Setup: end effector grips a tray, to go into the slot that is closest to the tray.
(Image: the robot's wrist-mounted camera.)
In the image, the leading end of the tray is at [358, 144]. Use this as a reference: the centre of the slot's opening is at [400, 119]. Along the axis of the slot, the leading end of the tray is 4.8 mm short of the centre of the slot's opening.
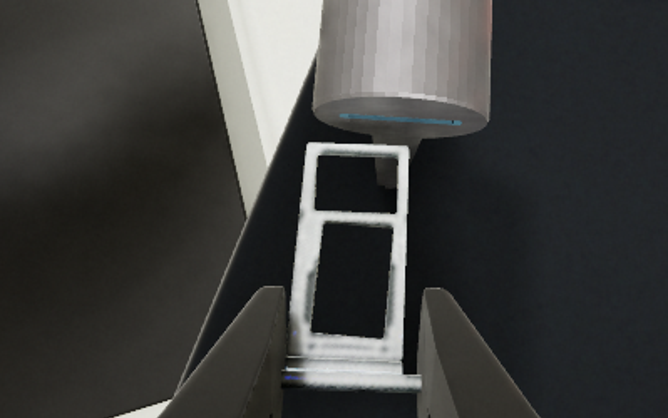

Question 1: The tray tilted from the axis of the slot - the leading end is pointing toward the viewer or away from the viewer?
Away
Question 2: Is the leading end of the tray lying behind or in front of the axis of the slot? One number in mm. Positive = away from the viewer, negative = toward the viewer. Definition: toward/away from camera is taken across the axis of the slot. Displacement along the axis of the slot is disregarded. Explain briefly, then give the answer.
Leading end at [358, 144], slot at [400, 119]
Gap along the axis ≈ 4.8 mm
Pushed straight in, it lands at [360, 111]
Its miss has a component of 4.9 px toward the viewer
Scale that way ≈ 1.59 px/mm
Offset = 4.9 / 1.59 = 3.1 mm
Answer: -3.1
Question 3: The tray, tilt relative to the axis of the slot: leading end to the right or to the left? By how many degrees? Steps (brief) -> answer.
Leading end at [358, 144]
30 mm back along its center line: [346, 367]
If it were straight, that would be at [341, 368]
The difference has a component of 5.6 px to the right
At about 7.71 px/mm, that's 5.6 / 7.71 = 0.7 mm
Its rear end leans asin(0.7 / 30) = 1° that way, so its leading end points to the left
Answer: Left, 1°
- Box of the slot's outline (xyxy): [347, 114, 454, 124]
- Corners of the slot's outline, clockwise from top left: [347, 114], [454, 121], [452, 124], [347, 117]
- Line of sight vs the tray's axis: 71°
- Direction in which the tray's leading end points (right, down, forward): [0.02, -0.89, 0.45]
